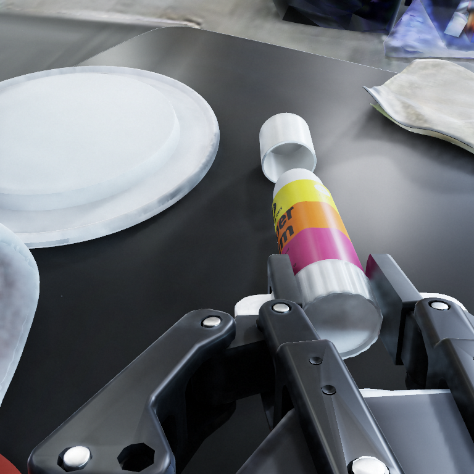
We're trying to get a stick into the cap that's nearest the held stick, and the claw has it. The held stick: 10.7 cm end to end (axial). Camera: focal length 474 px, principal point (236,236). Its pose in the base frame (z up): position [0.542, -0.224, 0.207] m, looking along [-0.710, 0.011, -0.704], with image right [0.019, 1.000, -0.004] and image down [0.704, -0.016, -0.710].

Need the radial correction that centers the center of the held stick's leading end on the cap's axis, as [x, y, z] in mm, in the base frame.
[0.0, -2.0, -0.5]

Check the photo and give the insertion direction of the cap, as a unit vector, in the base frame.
[-1.00, 0.00, 0.00]

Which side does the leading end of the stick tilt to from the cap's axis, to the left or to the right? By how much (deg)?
Left, 3°

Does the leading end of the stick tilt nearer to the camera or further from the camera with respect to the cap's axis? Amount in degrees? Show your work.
Leading end at (297,189)
50 mm back along its center line: (311,238)
If it were straight, that would be at (309,260)
The difference has a component of 19.1 px nearer to the camera
At about 1.56 px/mm, that's 19.1 / 1.56 = 12.2 mm
Its back end leans asin(12.2 / 50) = 14° that way, so its leading end points further from the camera
Answer: Further, 14°

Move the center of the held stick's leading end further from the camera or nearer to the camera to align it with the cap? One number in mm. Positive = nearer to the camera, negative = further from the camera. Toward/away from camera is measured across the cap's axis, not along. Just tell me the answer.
-0.1

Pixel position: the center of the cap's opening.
(288,164)

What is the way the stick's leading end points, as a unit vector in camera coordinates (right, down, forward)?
[-0.01, -0.51, 0.86]

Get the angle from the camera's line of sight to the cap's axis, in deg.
37°
